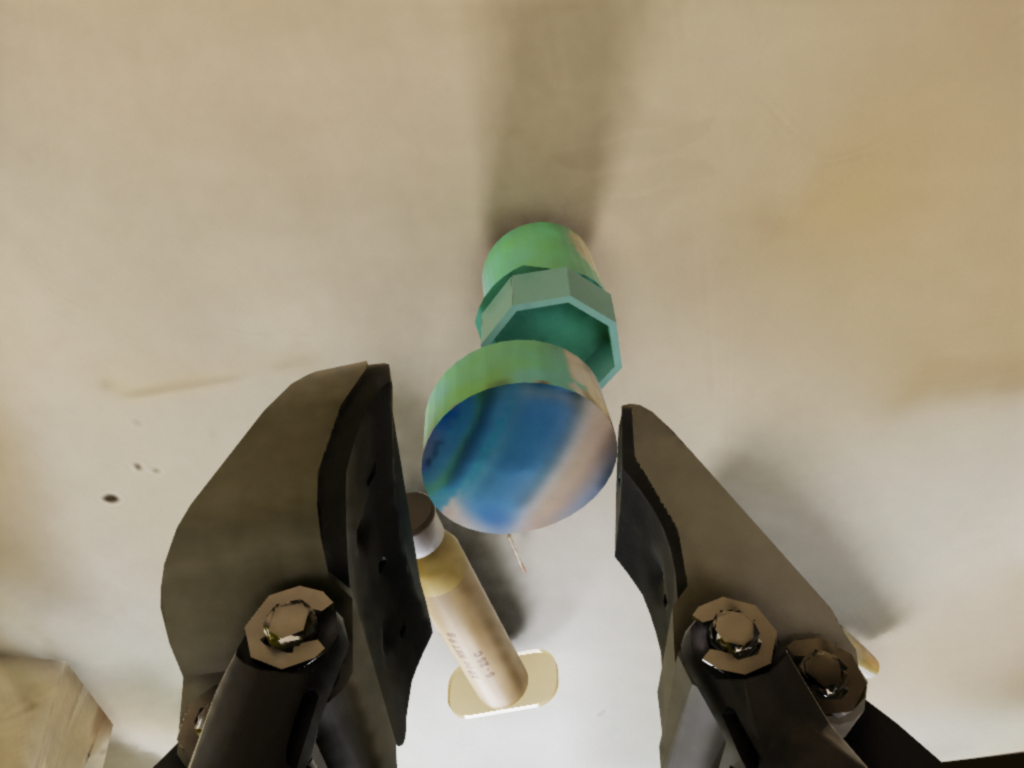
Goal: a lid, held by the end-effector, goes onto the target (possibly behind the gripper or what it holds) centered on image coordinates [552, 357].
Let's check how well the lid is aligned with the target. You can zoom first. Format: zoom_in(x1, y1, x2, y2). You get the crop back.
zoom_in(330, 200, 690, 560)
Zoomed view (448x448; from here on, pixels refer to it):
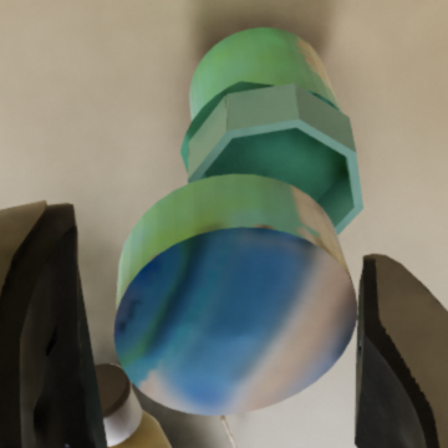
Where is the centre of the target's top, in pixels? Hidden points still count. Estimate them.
(276, 195)
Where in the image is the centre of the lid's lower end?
(228, 271)
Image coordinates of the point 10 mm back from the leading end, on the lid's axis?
(229, 316)
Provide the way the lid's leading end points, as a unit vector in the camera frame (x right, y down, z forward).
[-0.02, -0.56, 0.83]
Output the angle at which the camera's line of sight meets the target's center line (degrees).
38°
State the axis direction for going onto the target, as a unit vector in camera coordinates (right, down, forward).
[-0.02, -0.63, 0.77]
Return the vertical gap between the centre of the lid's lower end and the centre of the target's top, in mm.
19.4 mm
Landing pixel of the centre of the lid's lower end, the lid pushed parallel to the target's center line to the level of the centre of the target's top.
(226, 187)
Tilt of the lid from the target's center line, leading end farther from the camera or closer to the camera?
farther
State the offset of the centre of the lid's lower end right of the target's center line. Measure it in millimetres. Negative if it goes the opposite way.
-7.8
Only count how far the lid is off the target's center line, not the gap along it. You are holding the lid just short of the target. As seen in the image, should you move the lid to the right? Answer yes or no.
Yes
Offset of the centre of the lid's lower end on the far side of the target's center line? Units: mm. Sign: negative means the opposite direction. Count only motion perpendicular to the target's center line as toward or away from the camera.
-2.2
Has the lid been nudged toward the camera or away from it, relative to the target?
Toward it
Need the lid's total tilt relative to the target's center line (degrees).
6°
